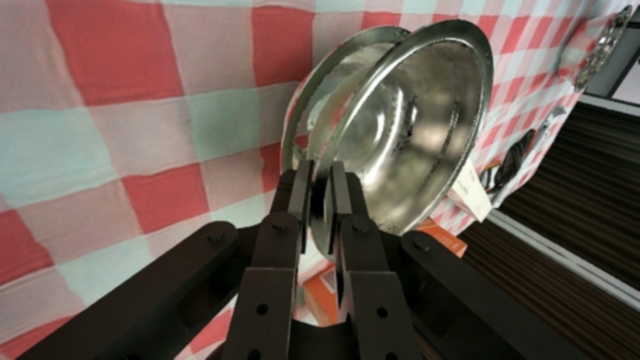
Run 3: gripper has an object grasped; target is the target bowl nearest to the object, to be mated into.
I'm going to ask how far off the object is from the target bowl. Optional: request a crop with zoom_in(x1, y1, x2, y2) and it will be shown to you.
zoom_in(180, 0, 520, 340)
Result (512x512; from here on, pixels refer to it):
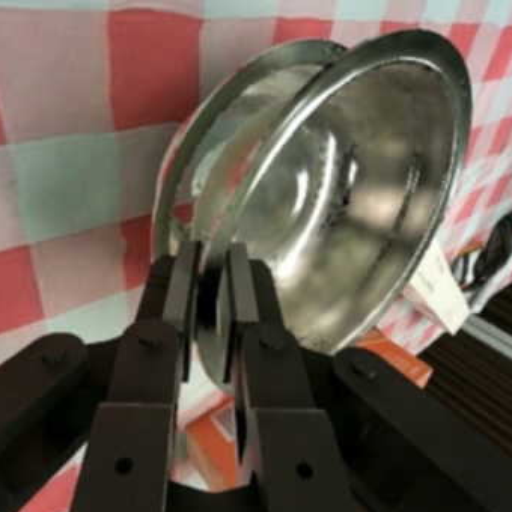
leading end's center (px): (267, 202)
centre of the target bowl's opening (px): (281, 210)
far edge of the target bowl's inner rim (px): (337, 241)
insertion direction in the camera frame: [-0.59, -0.49, 0.64]
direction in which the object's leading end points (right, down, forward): [-0.59, -0.48, 0.65]
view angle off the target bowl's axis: 54°
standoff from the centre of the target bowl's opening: 1.6 mm
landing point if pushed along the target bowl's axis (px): (264, 200)
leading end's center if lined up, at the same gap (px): (284, 212)
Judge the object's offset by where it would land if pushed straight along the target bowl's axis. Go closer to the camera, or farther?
Farther.
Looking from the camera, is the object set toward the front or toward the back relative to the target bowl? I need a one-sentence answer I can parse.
It is set toward the front.
